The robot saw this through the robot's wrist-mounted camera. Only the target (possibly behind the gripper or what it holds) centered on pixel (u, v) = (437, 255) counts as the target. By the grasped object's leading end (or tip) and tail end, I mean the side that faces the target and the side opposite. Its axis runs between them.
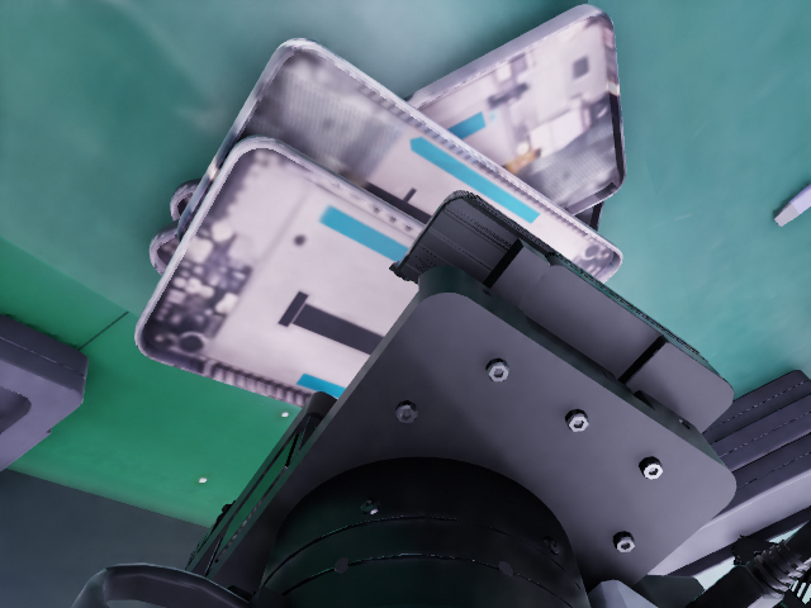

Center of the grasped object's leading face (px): (412, 337)
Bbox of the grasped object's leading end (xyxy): [127, 119, 622, 462]
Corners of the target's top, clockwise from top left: (293, 29), (632, 258), (511, 371), (166, 251)
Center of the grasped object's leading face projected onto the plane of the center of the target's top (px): (395, 297)
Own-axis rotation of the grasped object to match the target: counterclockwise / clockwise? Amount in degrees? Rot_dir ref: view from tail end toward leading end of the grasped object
0°
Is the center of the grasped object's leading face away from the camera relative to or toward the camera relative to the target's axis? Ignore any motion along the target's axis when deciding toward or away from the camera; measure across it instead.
Away
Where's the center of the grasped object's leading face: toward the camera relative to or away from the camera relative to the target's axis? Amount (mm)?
10.5 mm away
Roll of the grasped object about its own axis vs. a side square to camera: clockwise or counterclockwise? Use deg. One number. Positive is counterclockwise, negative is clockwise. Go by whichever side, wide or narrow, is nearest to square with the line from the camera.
34
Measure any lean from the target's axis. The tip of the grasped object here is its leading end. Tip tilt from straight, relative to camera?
10° away from the camera.
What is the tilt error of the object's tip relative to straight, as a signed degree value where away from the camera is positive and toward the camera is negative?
+10°
